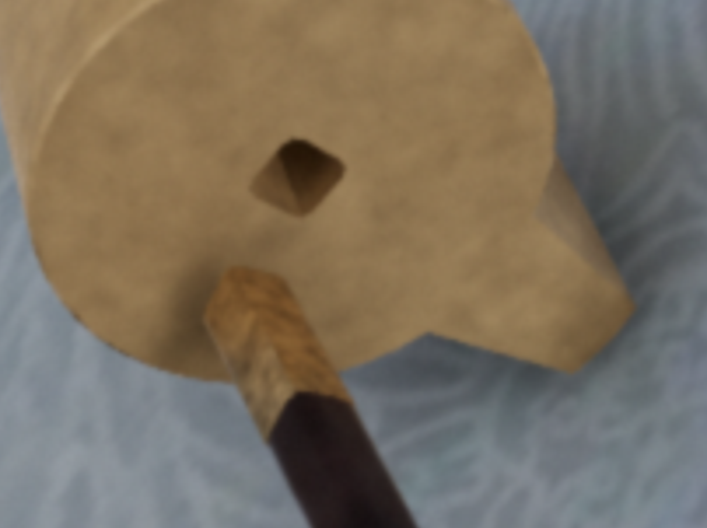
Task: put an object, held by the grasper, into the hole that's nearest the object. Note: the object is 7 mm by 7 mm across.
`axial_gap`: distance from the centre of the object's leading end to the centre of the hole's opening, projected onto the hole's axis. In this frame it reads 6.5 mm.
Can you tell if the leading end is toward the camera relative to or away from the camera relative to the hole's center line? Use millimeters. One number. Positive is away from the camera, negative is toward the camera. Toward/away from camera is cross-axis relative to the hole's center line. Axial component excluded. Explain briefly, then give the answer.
Leading end at (242, 295), hole at (297, 178)
Gap along the axis ≈ 6.5 mm
Pushed straight in, it lands at (229, 254)
Its miss has a component of 48.1 px away from the camera
Scale that way ≈ 7.99 px/mm
Offset = 48.1 / 7.99 = 6.0 mm
=> +6.0

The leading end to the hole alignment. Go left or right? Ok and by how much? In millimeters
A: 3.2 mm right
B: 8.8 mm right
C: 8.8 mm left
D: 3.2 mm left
B

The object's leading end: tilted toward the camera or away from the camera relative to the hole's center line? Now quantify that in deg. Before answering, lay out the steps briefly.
Leading end at (242, 295)
30 mm back along its center line: (338, 478)
If it were straight, that would be at (314, 507)
The difference has a component of 16.5 px toward the camera
At about 8.19 px/mm, that's 16.5 / 8.19 = 2.0 mm
Its tail end leans asin(2.0 / 30) = 4° that way, so its leading end points away from the camera
=> away, 4 degrees

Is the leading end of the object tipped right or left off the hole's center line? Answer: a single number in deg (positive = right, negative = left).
-5

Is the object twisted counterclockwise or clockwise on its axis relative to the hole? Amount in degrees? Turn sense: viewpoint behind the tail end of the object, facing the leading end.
counterclockwise, 12 degrees

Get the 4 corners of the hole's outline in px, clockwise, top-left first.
(292, 133), (352, 166), (303, 222), (242, 190)

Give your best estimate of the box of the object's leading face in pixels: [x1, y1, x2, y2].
[195, 256, 289, 332]

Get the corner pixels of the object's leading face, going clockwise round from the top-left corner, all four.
(226, 256), (289, 273), (259, 332), (195, 317)

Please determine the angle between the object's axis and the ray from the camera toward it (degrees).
37 degrees

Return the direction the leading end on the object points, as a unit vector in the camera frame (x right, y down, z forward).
[-0.31, -0.49, 0.82]

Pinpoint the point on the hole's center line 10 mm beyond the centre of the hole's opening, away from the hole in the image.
(321, 240)

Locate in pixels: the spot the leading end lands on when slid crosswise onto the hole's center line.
(313, 218)
